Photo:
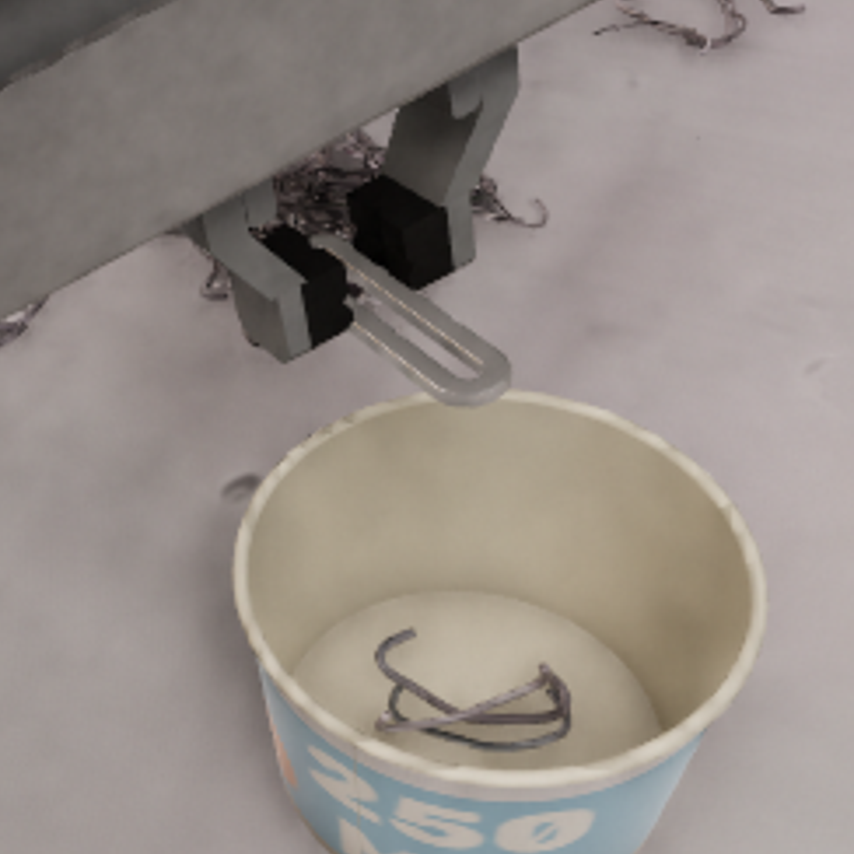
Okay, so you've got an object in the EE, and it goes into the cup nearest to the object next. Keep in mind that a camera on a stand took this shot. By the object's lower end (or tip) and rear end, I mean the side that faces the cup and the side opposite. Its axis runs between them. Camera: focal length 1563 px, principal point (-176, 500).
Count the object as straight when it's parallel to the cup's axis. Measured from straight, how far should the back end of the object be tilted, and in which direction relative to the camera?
3.7°, toward the camera
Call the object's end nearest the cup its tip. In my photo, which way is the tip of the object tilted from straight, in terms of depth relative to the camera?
Toward the camera
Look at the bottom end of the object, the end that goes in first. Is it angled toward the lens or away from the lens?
toward
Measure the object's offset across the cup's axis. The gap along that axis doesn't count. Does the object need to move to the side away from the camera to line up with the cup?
No
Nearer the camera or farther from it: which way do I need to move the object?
Nearer the camera.
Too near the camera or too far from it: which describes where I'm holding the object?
Too far from it.
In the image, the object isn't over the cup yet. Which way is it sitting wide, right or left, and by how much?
Left, 21.0 mm
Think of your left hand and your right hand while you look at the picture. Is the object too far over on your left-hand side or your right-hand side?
It's too far over on the left-hand side.
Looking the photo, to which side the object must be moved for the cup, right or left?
Right
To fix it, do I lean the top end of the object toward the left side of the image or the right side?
Right side
